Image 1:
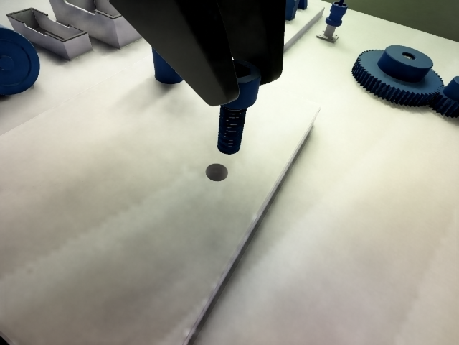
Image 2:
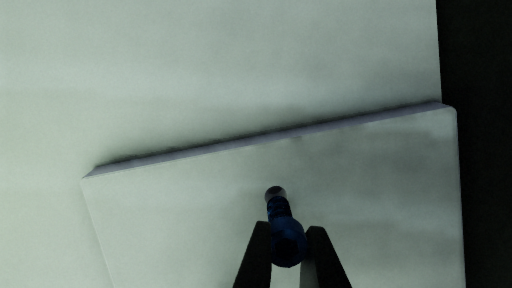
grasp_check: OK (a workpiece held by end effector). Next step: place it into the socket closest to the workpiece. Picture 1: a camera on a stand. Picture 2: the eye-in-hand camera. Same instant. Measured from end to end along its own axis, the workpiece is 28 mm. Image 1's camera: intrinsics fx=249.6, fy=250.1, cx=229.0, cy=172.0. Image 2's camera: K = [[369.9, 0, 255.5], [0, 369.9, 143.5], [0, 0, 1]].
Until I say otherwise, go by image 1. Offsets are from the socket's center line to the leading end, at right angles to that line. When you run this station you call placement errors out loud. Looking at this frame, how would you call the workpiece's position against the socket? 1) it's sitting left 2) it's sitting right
2

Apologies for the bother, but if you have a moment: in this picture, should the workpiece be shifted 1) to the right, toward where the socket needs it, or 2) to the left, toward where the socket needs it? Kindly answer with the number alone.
2

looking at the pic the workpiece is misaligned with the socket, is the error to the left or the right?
to the right

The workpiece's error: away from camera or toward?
Toward the camera.
